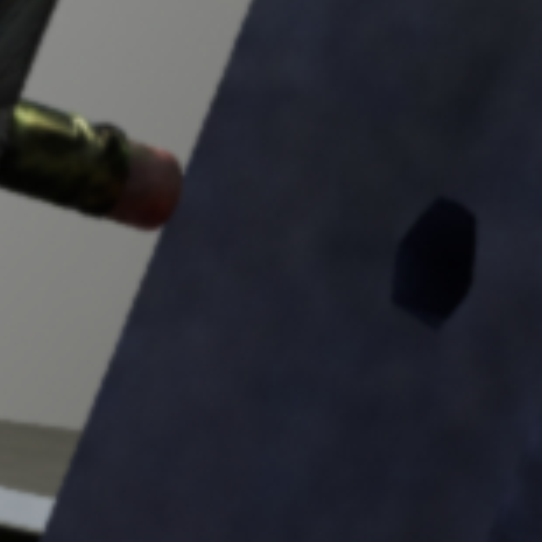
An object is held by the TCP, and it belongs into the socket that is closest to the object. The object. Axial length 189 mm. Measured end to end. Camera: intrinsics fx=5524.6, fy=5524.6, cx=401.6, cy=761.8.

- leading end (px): (163, 193)
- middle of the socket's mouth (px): (433, 267)
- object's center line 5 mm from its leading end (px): (107, 176)
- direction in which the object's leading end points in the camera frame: [0.79, 0.20, 0.58]
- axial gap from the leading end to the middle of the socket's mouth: 17.2 mm
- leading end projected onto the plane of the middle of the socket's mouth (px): (348, 251)
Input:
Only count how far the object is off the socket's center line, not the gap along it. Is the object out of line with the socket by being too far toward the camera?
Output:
No
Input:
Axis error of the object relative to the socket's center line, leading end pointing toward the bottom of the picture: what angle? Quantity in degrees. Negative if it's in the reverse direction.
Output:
0
